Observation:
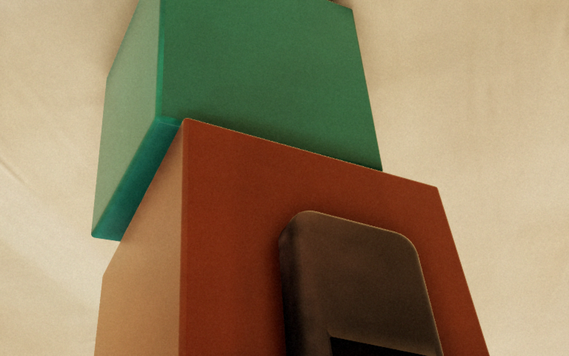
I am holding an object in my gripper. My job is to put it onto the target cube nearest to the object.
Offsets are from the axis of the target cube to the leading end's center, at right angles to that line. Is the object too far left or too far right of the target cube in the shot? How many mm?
Right, 6.1 mm
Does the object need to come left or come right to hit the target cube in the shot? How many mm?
Left, 6.1 mm
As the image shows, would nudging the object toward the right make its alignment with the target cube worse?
Yes
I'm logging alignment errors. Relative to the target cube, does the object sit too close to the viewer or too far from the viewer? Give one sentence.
It sits too far from the viewer.
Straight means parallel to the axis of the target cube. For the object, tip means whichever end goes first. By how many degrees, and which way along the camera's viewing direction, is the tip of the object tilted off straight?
7° away from the camera
